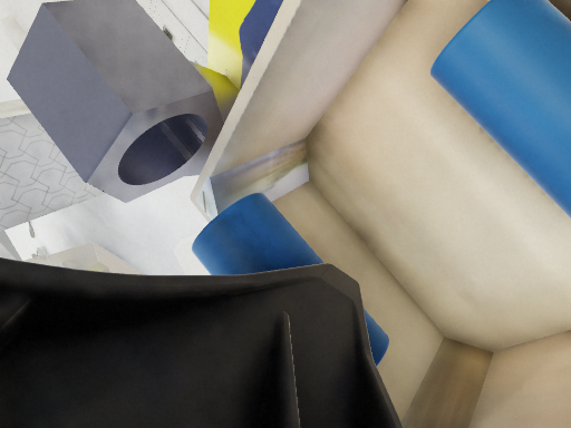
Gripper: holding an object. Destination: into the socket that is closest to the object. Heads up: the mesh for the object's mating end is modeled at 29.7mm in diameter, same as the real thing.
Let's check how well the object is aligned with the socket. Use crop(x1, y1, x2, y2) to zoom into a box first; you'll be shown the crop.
crop(70, 50, 290, 270)
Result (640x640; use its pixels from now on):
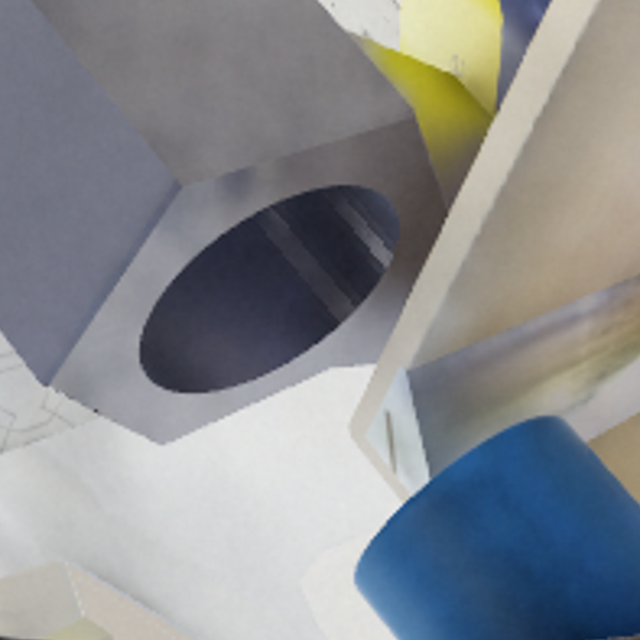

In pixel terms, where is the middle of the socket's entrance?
(278, 295)

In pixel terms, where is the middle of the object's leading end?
(459, 498)

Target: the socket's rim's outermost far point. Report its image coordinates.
(318, 343)

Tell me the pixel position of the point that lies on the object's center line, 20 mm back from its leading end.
(573, 636)

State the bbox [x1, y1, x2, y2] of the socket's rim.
[139, 186, 399, 393]

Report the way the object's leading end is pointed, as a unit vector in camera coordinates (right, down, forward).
[-0.65, -0.75, 0.16]

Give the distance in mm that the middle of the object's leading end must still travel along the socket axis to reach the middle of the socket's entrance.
31.7 mm

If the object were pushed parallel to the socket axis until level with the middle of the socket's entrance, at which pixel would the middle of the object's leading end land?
(291, 293)

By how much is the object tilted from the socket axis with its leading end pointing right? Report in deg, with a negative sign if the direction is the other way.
0

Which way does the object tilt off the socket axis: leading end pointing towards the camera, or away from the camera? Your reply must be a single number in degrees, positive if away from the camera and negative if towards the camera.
1
